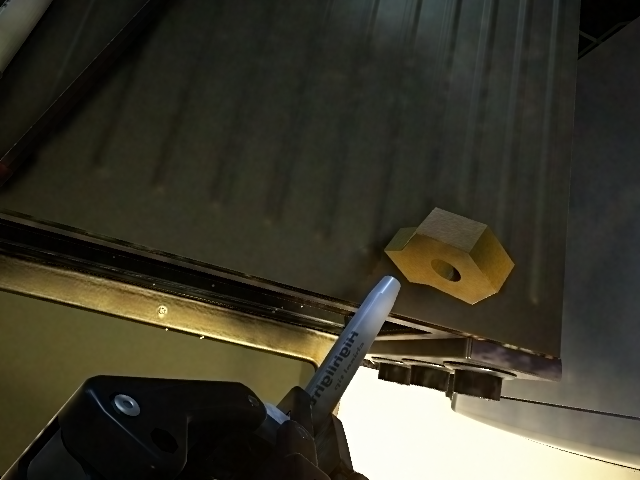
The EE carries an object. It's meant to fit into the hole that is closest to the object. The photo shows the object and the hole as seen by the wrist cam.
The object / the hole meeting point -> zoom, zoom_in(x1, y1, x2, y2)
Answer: zoom_in(330, 150, 530, 350)
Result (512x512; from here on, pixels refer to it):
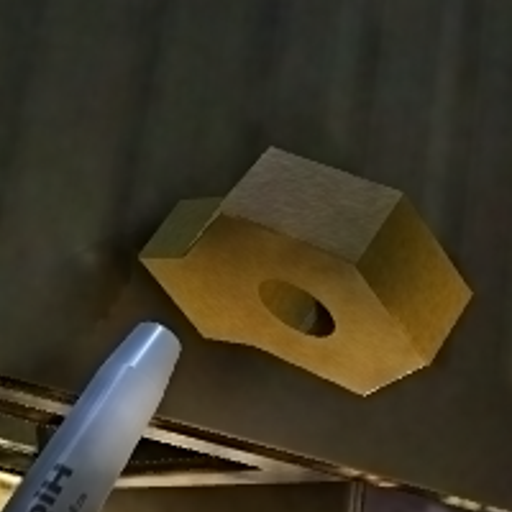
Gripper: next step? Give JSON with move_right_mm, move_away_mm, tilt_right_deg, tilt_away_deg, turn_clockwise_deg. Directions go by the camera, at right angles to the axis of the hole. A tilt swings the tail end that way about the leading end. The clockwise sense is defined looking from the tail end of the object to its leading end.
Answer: {"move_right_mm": 17.3, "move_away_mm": -2.7, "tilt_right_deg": -4, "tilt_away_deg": 11, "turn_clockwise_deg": 0}
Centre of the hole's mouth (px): (295, 308)
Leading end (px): (159, 338)
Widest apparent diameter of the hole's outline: 88 px
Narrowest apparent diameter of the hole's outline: 39 px
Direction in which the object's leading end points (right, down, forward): [0.53, -0.66, 0.53]
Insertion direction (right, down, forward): [0.60, -0.72, 0.35]
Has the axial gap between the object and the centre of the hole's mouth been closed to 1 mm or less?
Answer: No
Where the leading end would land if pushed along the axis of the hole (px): (215, 261)
